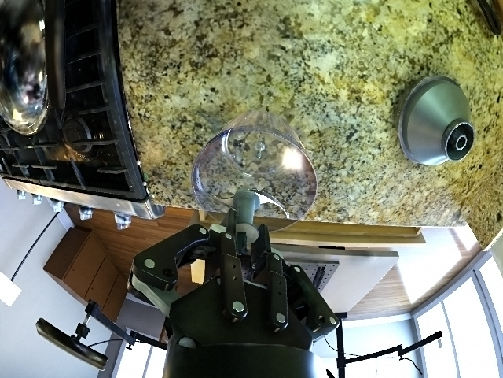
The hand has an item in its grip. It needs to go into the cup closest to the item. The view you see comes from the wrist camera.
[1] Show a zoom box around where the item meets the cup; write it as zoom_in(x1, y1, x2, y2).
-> zoom_in(110, 80, 360, 330)
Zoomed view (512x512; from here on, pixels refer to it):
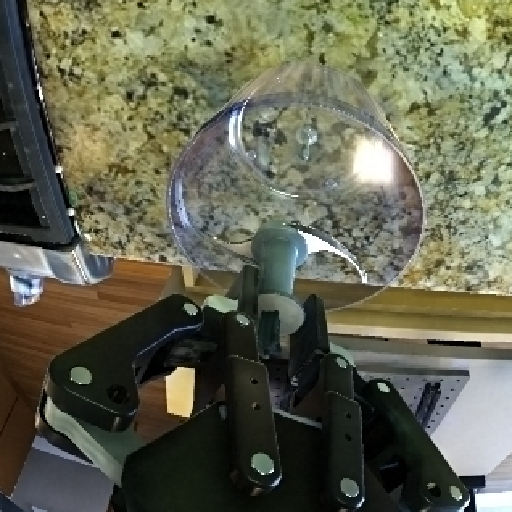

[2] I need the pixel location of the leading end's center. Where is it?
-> [280, 239]

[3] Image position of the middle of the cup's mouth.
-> [293, 225]

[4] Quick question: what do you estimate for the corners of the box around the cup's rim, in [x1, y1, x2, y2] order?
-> [170, 105, 421, 308]

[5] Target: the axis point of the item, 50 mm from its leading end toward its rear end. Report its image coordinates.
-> [273, 305]

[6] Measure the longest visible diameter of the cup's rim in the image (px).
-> 253 px

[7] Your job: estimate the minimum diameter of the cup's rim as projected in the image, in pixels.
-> 201 px

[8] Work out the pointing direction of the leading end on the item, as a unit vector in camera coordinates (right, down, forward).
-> [0.04, -0.54, 0.84]

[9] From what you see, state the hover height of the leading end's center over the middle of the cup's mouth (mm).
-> 1.8 mm

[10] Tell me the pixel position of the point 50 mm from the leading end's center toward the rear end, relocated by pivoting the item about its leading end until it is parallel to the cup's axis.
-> [267, 313]

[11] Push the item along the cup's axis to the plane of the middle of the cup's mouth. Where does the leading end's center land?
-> [280, 236]

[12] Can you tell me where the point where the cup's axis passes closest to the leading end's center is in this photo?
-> [292, 227]

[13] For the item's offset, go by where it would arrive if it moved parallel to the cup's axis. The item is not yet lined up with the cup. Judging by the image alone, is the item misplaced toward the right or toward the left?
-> Toward the left

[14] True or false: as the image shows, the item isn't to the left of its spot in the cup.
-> False

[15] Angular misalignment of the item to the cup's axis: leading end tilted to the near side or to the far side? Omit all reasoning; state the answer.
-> Far side

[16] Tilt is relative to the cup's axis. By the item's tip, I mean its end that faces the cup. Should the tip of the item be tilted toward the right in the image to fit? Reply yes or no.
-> yes

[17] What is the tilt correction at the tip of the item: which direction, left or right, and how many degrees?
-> Right, 3°

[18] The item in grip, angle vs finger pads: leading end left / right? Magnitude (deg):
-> Left, 1°

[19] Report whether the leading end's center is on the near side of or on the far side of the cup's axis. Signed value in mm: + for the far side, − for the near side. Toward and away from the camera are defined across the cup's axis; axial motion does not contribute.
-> 9.3
